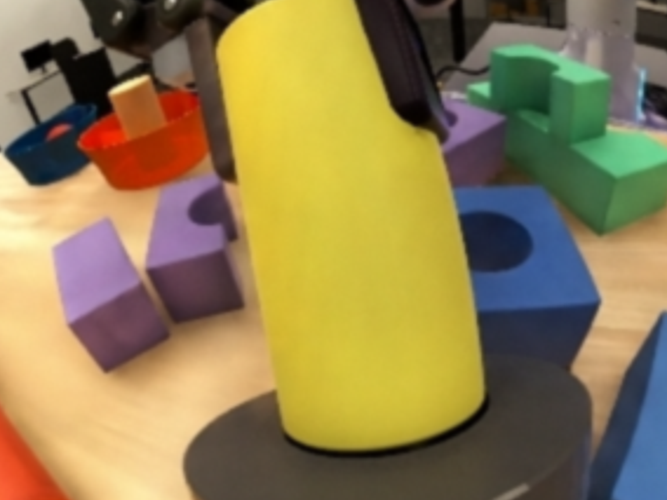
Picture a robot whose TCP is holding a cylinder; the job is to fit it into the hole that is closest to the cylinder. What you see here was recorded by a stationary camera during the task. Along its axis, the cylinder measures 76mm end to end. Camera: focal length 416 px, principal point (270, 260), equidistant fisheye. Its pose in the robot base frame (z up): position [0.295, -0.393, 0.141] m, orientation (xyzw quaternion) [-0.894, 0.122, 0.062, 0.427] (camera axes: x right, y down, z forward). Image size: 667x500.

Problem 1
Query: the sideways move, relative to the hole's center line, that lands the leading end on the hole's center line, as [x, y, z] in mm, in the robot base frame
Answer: [0.2, 0.0, -0.1]
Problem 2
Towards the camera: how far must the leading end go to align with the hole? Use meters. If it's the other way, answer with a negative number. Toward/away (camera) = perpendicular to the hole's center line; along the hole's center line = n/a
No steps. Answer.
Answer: 0.000
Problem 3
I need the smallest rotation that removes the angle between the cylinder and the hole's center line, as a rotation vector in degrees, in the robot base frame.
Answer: [1, 0, 0]
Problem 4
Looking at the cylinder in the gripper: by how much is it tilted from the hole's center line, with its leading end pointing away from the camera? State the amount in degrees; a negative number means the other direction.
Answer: -1
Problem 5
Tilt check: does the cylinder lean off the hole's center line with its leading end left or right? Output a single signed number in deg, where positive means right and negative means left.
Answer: 0
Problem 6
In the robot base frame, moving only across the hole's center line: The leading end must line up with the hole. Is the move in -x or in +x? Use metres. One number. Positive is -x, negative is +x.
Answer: 0.000
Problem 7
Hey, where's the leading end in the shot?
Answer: (383, 409)
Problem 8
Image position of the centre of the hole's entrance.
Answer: (384, 410)
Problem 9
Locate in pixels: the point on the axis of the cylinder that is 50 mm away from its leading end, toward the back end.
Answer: (333, 149)
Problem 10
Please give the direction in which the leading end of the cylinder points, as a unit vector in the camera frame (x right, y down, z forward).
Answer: [0.19, 0.98, -0.06]
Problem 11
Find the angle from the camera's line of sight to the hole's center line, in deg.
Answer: 69 deg
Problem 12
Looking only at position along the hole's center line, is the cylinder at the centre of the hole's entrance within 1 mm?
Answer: yes
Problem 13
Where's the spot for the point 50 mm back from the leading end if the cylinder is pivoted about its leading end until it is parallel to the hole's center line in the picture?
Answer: (335, 148)
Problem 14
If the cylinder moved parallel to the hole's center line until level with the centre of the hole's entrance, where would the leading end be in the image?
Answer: (383, 410)
